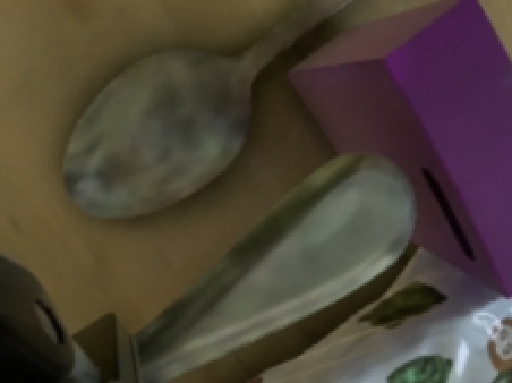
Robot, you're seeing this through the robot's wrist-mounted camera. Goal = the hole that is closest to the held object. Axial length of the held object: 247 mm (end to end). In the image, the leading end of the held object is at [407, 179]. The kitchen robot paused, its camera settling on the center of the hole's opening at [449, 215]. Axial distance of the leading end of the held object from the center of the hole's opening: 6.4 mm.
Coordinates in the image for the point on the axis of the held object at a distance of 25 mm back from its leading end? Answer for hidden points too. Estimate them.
[313, 250]
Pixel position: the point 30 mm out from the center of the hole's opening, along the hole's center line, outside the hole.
[347, 296]
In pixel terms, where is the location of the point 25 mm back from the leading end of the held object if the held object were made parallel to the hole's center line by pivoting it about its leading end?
[313, 251]
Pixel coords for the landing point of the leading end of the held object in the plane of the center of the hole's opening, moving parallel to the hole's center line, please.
[429, 162]
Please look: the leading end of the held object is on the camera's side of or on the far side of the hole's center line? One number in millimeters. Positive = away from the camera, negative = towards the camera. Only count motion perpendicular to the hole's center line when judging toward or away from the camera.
-11
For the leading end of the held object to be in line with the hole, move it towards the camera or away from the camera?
away
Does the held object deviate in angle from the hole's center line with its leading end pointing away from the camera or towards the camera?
away
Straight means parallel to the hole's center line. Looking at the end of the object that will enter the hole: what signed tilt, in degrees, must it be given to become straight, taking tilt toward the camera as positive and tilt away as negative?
5°
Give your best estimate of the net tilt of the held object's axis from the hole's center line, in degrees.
5
